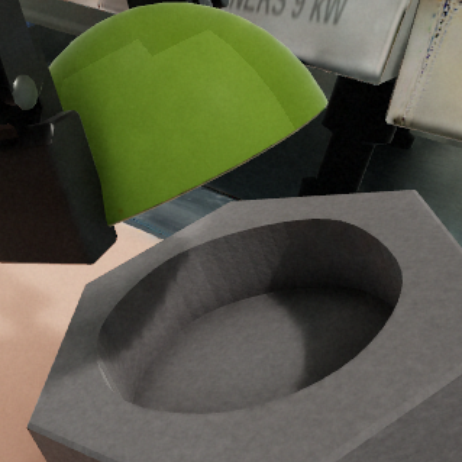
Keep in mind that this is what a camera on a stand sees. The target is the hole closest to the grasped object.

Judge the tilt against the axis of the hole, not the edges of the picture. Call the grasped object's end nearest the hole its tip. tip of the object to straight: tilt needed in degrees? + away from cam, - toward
+11°

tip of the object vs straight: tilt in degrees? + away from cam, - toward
-11°

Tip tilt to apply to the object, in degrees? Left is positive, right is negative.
+3°

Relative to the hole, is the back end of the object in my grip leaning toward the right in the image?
No

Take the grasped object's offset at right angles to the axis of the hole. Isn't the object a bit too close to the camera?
No

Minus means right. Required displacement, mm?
-1 mm

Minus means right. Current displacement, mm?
1 mm

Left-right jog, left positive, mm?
-1 mm
